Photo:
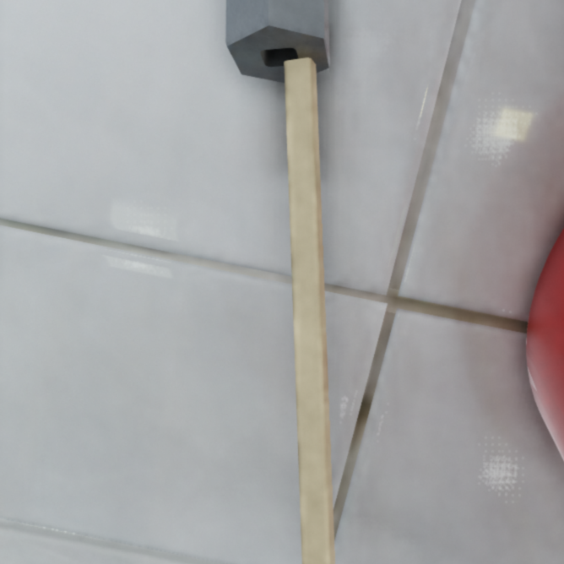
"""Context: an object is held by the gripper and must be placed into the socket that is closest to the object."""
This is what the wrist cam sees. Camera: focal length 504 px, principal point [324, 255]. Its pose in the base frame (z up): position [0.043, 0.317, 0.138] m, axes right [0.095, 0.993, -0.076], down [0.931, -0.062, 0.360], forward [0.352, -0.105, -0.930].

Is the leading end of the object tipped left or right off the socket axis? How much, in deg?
Left, 1 degree

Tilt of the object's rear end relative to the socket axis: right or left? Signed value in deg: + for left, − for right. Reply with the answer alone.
-1

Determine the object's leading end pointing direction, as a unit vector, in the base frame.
[-0.93, 0.02, -0.36]

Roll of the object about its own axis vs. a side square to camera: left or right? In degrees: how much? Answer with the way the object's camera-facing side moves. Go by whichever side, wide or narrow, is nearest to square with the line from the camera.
Left, 17 degrees

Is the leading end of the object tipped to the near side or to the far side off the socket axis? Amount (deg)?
Near side, 9 degrees

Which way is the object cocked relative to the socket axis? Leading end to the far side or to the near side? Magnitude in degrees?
Near side, 9 degrees

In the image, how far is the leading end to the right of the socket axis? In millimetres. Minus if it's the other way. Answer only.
3.1

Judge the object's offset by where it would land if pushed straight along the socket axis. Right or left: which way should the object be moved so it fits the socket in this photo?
left

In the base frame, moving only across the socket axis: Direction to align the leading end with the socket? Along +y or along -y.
-y

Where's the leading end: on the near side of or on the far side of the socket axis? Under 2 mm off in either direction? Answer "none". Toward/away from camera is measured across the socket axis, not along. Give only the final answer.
none

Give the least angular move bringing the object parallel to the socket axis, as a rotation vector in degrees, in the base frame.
[0, -9, 0]
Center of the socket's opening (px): [280, 57]
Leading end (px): [300, 63]
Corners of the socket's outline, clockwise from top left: [258, 50], [295, 47], [300, 64], [265, 67]
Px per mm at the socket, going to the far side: 3.5
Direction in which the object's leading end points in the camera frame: [-0.04, -1.00, 0.00]
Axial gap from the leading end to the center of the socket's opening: 1.2 mm
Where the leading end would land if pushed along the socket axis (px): [300, 56]
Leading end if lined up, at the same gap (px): [280, 64]
